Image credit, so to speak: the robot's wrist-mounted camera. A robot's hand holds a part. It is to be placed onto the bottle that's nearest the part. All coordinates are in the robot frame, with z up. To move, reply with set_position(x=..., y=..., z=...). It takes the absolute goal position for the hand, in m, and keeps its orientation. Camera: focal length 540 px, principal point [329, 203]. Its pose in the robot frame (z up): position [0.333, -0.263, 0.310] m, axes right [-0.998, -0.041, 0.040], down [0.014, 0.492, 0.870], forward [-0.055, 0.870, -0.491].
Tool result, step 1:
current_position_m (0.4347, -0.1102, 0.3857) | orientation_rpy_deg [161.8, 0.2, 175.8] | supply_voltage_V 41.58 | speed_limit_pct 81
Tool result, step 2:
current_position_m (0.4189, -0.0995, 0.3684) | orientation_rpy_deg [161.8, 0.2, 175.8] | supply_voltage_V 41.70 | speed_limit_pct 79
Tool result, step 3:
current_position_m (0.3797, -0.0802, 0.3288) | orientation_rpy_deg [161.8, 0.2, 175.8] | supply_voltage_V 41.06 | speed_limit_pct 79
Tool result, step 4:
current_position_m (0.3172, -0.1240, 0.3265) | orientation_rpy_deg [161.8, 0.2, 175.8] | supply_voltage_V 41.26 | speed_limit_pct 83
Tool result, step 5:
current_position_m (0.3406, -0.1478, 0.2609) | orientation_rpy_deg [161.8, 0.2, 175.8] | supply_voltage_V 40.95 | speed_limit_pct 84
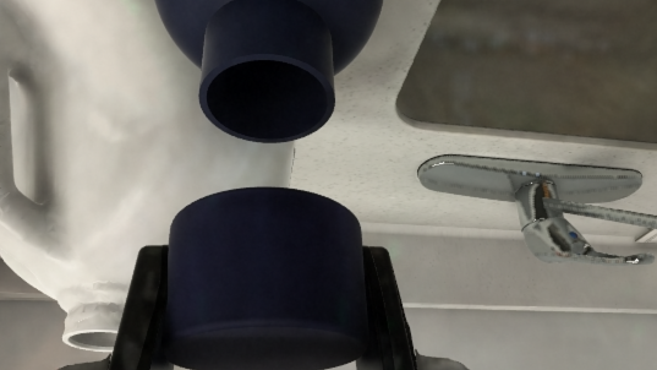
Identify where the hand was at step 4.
(0.3172, -0.1240, 0.3265)
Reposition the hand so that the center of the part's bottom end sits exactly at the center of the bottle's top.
set_position(x=0.3414, y=-0.1438, z=0.2200)
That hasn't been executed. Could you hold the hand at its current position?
set_position(x=0.3406, y=-0.1478, z=0.2609)
